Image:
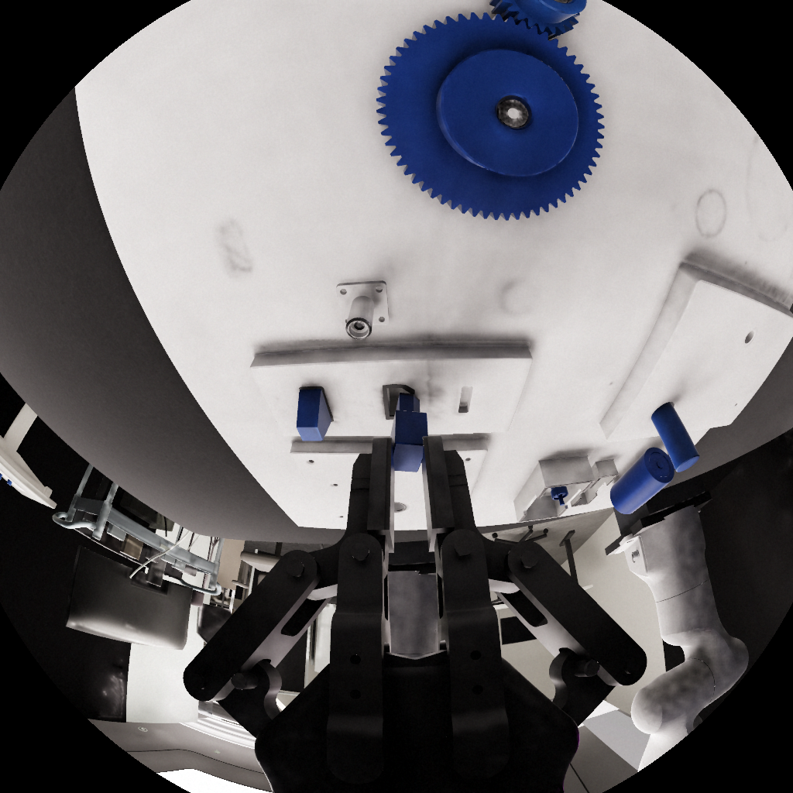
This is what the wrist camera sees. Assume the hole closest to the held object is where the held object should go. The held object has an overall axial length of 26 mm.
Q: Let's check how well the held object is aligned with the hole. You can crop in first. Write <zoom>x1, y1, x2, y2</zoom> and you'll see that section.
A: <zoom>330, 350, 460, 480</zoom>
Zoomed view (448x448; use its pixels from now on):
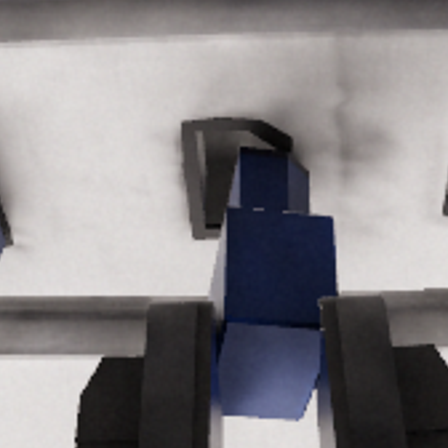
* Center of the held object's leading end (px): x=265, y=197
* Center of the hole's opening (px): x=238, y=181
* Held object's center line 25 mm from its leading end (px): x=266, y=370
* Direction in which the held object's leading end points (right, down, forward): [0.02, -0.74, 0.67]
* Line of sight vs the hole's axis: 48°
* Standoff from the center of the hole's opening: 2.1 mm
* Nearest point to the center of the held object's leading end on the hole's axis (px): x=238, y=194
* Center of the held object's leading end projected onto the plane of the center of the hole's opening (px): x=265, y=184
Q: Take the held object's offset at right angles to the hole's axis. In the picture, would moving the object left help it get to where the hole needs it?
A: Yes
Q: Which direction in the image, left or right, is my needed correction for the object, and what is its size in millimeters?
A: Left, 3.3 mm
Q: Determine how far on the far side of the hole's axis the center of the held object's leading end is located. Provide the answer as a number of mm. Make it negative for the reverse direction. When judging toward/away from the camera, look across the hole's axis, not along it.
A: +0.6
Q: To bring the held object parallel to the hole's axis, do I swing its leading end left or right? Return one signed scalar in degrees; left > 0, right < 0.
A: 0
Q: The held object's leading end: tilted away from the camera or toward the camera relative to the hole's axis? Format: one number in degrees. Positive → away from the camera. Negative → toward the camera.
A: -1
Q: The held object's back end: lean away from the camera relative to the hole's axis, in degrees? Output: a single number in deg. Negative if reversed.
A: +1
